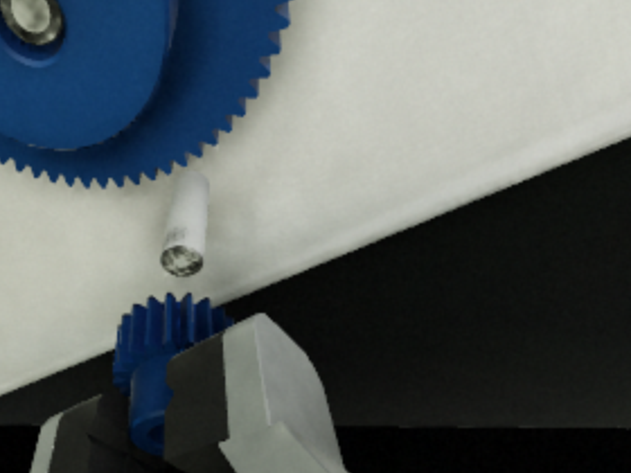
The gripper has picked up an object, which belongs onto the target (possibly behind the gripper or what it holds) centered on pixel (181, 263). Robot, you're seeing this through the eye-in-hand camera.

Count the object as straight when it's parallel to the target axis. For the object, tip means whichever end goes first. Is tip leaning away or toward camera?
away
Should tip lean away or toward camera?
toward
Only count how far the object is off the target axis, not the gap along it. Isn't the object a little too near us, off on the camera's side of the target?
No
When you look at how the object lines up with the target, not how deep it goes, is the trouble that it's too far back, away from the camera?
Yes
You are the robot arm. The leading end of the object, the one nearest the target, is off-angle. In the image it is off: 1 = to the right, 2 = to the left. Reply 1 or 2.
2
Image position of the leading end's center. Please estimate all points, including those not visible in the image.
(176, 334)
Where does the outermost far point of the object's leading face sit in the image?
(172, 368)
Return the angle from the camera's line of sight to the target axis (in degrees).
47°
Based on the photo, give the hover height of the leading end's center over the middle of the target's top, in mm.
9 mm
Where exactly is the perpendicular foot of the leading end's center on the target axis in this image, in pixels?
(176, 302)
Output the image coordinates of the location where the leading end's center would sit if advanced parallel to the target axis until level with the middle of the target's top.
(181, 296)
